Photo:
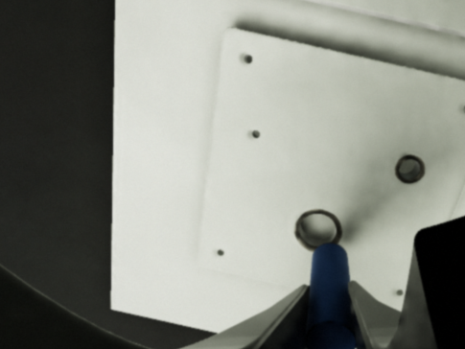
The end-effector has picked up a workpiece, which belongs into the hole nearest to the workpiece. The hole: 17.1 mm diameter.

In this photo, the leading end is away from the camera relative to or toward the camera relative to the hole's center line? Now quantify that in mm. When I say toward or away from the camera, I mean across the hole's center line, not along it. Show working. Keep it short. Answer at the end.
Leading end at (329, 257), hole at (317, 230)
Gap along the axis ≈ 11.5 mm
Pushed straight in, it lands at (329, 245)
Its miss has a component of 14.1 px away from the camera
Scale that way ≈ 1.91 px/mm
Offset = 14.1 / 1.91 = 7.4 mm
=> Away, 7.4 mm

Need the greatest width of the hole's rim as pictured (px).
37 px

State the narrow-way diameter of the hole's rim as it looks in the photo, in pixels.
33 px

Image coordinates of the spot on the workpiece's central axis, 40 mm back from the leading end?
(330, 321)

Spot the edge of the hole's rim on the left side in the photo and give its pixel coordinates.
(299, 229)

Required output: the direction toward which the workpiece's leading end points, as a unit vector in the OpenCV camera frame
[0.06, -0.34, 0.94]

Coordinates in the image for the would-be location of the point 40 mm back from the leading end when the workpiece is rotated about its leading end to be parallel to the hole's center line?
(329, 320)
